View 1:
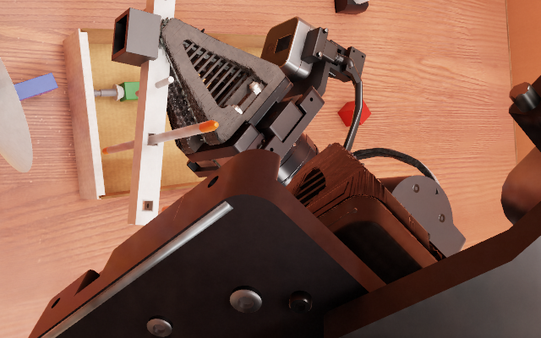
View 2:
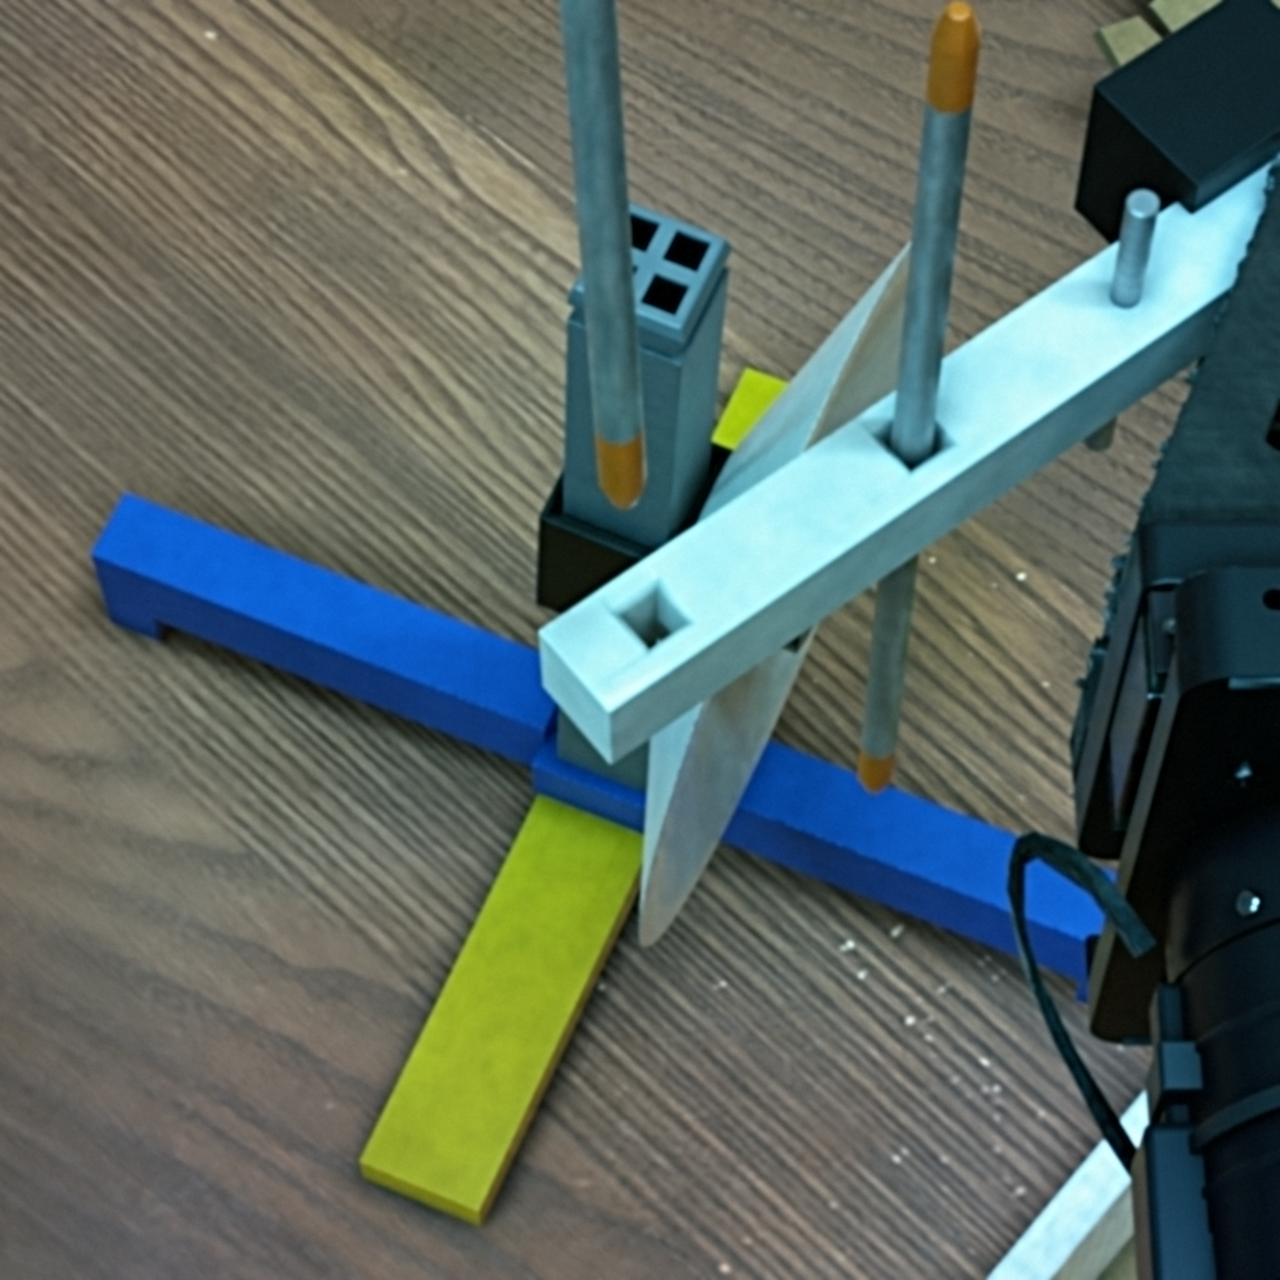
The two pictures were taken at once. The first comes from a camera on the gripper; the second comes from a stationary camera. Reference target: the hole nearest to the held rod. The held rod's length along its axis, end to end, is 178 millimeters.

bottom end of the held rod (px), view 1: (163, 210)
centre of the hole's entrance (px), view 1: (147, 205)
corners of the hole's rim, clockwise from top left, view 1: (143, 199), (152, 200), (152, 210), (142, 210)
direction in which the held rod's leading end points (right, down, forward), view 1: [-0.47, 0.09, 0.88]
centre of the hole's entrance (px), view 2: (653, 616)
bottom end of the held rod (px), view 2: (624, 501)
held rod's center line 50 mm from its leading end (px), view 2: (602, 205)
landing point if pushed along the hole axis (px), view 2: (626, 616)
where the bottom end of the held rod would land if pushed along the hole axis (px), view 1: (144, 209)
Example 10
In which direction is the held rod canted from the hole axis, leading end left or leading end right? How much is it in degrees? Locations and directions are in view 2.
right, 2 deg
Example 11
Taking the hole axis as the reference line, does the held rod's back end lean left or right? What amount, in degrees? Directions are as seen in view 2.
left, 2 deg
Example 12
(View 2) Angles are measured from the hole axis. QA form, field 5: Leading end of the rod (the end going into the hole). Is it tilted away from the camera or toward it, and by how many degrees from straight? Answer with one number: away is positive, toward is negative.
-7°
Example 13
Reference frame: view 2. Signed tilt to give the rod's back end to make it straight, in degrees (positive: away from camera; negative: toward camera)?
-7°
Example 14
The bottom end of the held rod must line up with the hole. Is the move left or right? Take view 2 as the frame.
right
